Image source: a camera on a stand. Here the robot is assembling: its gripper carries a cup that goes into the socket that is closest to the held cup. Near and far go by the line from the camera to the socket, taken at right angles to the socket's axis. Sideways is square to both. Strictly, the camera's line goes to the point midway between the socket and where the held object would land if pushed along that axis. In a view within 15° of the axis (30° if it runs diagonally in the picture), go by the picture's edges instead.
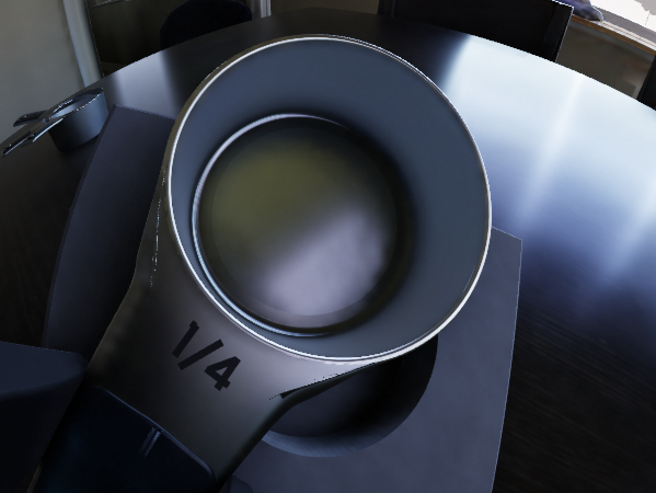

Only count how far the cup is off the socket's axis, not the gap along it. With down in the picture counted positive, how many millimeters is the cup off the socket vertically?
-26 mm

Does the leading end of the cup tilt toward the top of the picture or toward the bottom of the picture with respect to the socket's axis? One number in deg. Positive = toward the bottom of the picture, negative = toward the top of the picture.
-0.8

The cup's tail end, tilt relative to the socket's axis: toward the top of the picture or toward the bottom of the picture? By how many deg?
0.8° down
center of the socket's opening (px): (333, 334)
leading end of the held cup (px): (309, 216)
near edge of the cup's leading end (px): (193, 259)
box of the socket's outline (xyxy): [205, 209, 437, 457]
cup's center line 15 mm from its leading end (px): (332, 196)
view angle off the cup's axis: 21.6°
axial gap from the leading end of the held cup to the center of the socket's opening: 2 mm
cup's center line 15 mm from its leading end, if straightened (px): (332, 195)
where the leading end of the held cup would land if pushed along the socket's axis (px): (307, 219)
